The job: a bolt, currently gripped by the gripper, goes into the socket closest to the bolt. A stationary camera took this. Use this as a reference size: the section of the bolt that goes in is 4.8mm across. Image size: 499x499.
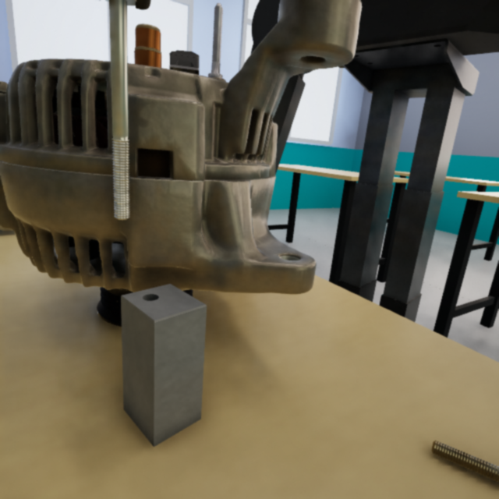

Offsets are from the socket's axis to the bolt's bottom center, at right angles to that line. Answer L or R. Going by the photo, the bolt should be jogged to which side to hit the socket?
R
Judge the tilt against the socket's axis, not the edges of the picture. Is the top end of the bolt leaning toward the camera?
Yes
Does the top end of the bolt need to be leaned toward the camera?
No
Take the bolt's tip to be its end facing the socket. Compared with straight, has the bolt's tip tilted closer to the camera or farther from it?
Farther from the camera.
